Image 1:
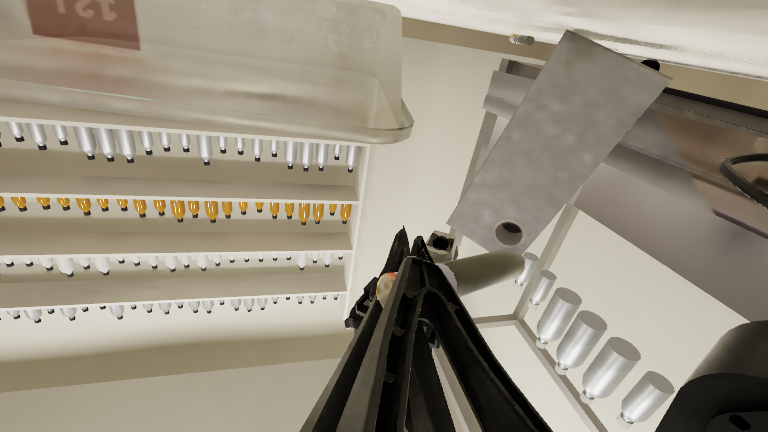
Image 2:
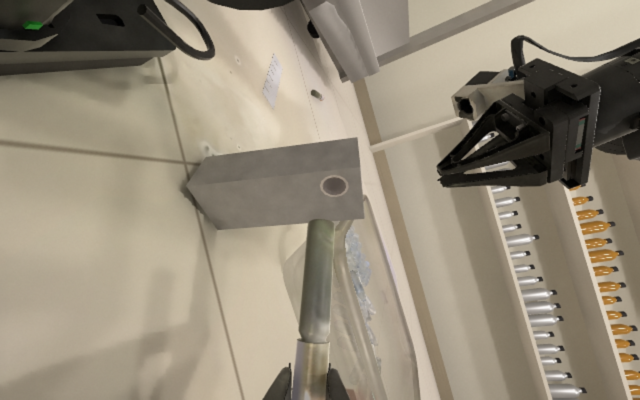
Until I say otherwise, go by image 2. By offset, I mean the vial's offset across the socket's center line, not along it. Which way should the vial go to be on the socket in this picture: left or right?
right
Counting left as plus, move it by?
-6.5 mm
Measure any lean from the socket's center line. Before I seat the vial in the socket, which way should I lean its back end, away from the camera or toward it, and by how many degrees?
Toward the camera, by 25 degrees.
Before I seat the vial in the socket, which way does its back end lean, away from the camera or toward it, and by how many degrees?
Away from the camera, by 25 degrees.
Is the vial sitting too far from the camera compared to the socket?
No
